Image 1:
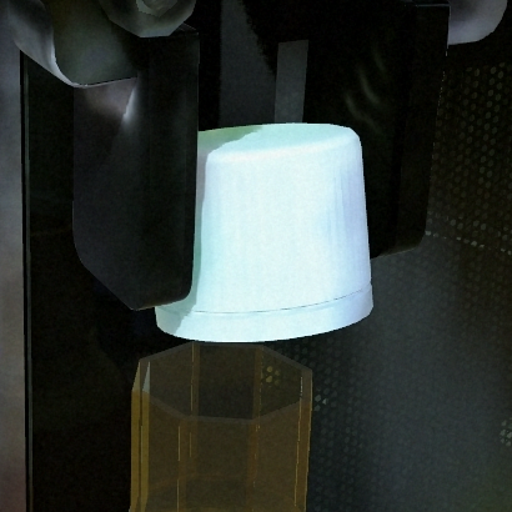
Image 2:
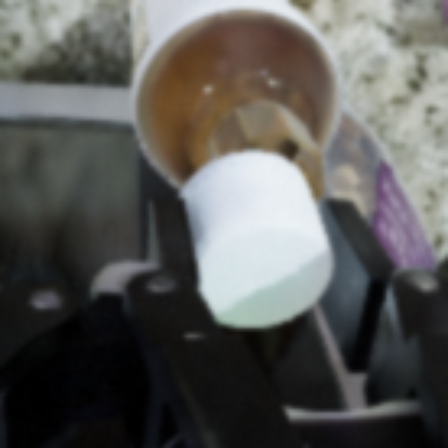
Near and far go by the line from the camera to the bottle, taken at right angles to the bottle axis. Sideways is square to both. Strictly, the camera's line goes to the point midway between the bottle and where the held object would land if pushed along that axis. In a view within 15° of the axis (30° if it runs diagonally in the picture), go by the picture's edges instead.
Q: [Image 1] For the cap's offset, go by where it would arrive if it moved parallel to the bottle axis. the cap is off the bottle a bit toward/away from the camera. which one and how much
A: away, 6.7 mm
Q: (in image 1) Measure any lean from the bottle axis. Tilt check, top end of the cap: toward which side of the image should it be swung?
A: Right
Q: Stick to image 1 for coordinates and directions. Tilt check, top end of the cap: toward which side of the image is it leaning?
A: Left
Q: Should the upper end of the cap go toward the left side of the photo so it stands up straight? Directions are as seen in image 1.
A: No
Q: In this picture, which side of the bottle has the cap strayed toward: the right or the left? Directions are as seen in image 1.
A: It has strayed toward the right.
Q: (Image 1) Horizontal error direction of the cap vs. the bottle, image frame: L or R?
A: R
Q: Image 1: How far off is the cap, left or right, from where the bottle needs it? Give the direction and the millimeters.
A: 5.2 mm right
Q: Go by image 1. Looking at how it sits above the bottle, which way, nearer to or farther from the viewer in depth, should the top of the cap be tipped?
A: Toward the viewer
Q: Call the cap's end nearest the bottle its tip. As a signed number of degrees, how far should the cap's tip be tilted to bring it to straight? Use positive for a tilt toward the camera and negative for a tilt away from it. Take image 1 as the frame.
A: -11°
